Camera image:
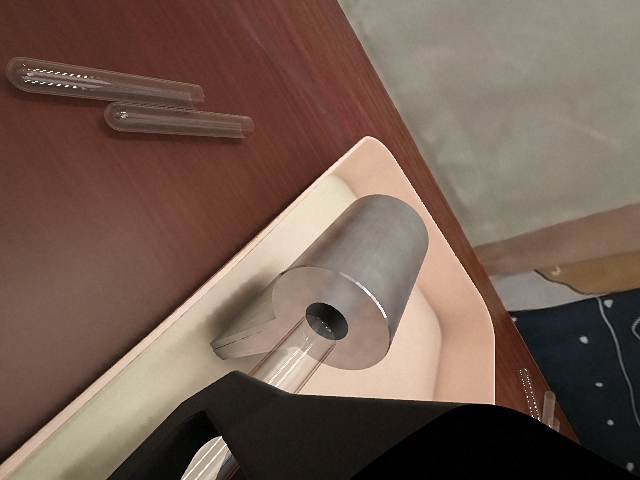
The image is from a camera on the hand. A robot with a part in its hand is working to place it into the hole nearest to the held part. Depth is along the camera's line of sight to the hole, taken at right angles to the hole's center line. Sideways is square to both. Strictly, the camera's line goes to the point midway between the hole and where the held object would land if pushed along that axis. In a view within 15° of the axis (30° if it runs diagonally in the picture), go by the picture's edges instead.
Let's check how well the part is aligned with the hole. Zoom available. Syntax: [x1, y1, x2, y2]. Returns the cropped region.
[240, 290, 390, 440]
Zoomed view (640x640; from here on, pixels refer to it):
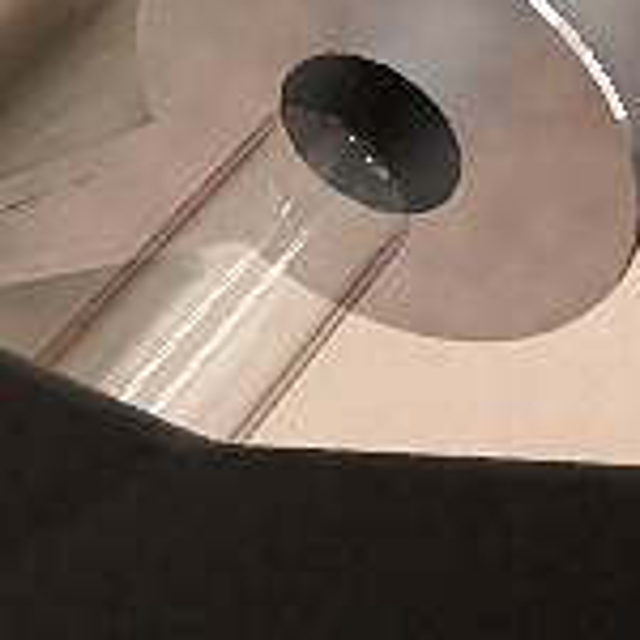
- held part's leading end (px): (333, 181)
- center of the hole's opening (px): (368, 135)
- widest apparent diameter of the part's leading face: 185 px
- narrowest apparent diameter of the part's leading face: 102 px
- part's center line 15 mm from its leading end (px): (186, 349)
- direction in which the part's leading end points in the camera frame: [0.56, -0.45, 0.70]
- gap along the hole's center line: 2.8 mm
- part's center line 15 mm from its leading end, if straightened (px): (215, 360)
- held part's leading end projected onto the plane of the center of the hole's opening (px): (352, 152)
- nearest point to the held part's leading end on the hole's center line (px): (349, 164)
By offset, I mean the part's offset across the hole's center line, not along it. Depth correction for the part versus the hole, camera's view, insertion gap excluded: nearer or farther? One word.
nearer
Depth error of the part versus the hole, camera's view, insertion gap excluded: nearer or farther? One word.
farther
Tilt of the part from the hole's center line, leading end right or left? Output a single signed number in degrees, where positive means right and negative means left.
7
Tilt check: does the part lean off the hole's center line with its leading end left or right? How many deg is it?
right, 7°
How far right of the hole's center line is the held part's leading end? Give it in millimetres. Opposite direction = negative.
-0.3
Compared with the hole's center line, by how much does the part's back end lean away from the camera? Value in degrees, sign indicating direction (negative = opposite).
5
